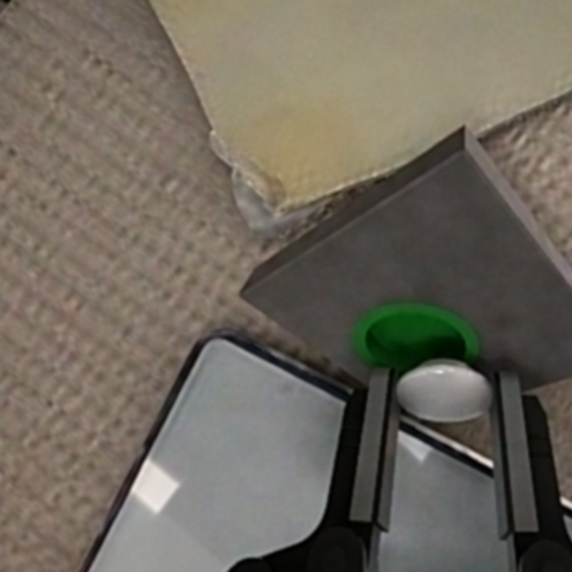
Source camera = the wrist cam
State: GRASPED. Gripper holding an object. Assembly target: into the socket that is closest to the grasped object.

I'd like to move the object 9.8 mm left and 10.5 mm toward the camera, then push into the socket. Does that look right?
Yes. It's already straight, so go ahead.
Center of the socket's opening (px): [415, 345]
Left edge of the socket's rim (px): [365, 341]
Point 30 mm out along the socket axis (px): [402, 449]
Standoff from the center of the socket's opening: 2.9 mm
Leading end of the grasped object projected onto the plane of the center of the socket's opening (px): [444, 368]
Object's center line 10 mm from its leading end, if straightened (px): [443, 407]
